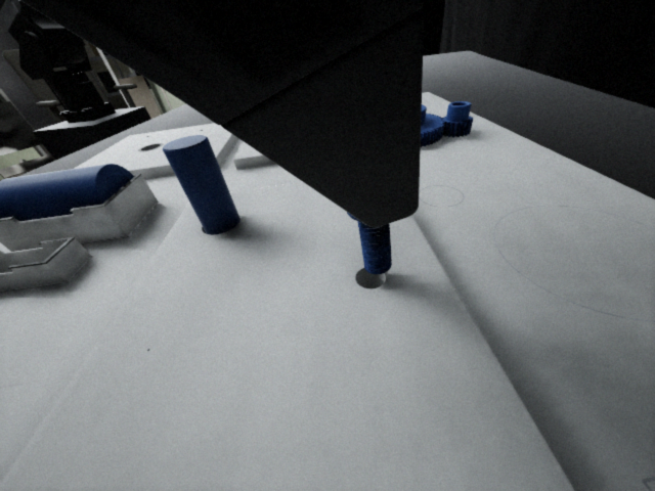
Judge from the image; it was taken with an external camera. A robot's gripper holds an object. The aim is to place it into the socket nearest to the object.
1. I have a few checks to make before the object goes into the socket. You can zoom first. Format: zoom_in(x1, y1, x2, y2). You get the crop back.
zoom_in(320, 210, 430, 320)
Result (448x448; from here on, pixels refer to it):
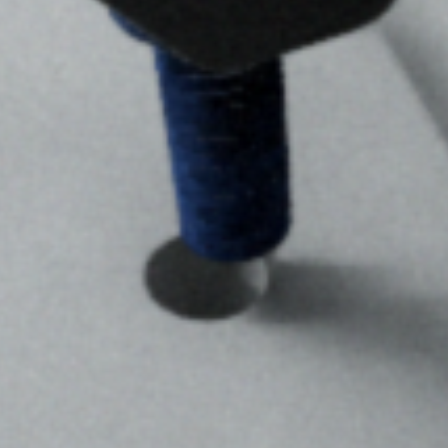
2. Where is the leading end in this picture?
(235, 224)
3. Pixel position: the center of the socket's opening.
(204, 274)
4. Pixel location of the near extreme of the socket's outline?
(204, 319)
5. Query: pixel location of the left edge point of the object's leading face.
(179, 227)
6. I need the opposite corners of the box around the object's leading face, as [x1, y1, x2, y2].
[179, 187, 292, 265]
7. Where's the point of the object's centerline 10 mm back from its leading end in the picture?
(225, 121)
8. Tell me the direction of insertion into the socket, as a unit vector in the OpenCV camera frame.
[0.11, 0.76, 0.64]
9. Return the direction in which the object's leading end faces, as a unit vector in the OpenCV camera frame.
[0.19, 0.76, 0.62]
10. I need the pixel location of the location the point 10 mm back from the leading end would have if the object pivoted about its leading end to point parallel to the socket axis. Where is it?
(236, 121)
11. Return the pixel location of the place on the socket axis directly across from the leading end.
(204, 234)
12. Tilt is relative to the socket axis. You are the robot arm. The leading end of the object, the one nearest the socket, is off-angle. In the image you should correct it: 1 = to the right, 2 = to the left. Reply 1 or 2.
2
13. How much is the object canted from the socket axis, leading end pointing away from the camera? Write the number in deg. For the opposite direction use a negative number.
0
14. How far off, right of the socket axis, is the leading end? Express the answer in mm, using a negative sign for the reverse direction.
2
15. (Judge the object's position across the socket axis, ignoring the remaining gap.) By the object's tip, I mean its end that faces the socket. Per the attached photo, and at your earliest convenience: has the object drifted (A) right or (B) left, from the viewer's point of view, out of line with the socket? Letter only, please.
A
